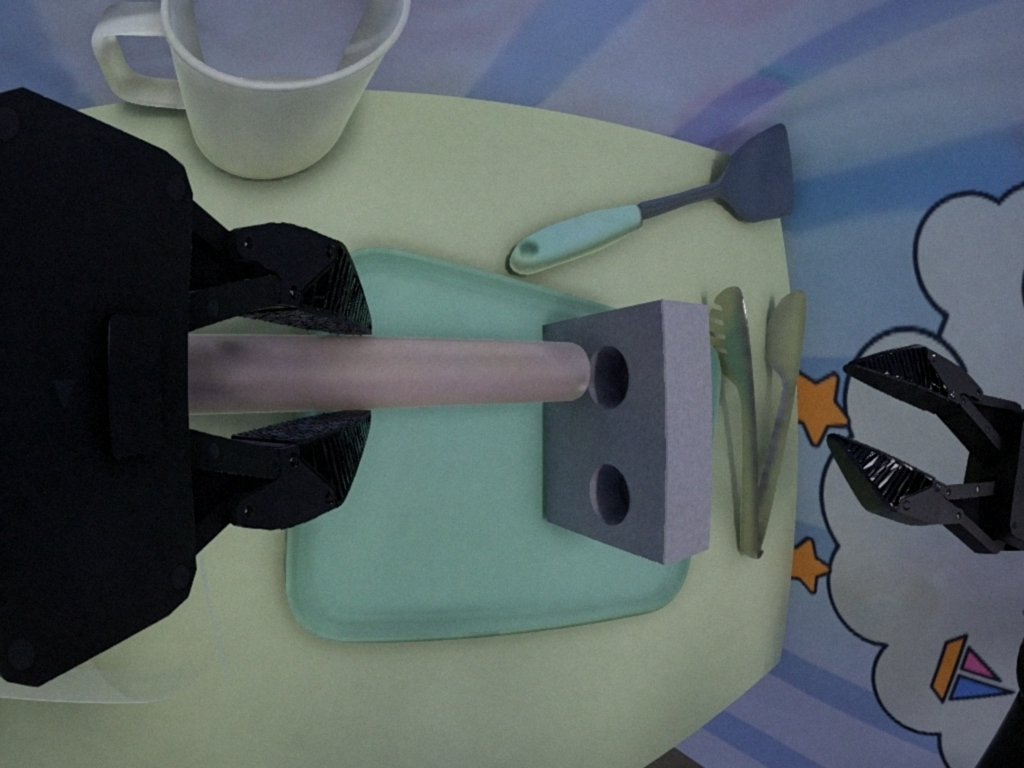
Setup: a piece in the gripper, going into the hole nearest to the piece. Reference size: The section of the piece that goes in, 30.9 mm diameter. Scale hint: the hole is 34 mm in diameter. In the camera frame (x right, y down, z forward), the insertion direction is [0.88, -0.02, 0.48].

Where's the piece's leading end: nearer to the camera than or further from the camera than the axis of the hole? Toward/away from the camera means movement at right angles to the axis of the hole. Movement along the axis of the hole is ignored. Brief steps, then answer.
Leading end at [573, 371], hole at [606, 377]
Gap along the axis ≈ 13.7 mm
Pushed straight in, it lands at [593, 371]
Its miss has a component of 13.0 px further from the camera
Scale that way ≈ 1.19 px/mm
Offset = 13.0 / 1.19 = 10.9 mm
Answer: Further
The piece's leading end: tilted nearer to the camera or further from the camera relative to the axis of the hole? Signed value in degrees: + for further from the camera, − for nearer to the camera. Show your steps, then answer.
Leading end at [573, 371]
50 mm back along its center line: [489, 371]
If it were straight, that would be at [486, 372]
The difference has a component of 3.2 px nearer to the camera
At about 0.94 px/mm, that's 3.2 / 0.94 = 3.4 mm
Its tail end leans asin(3.4 / 50) = 4° that way, so its leading end points further from the camera
Answer: 4
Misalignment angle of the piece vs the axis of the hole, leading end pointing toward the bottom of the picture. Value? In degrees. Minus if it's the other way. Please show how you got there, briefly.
Leading end at [573, 371]
50 mm back along its center line: [489, 371]
If it were straight, that would be at [486, 372]
The difference has a component of 0.8 px toward the top of the picture
At about 2.15 px/mm, that's 0.8 / 2.15 = 0.4 mm
Its tail end leans asin(0.4 / 50) = 0° that way
Answer: 0
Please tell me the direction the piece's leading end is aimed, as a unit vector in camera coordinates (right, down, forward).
[0.84, -0.02, 0.54]
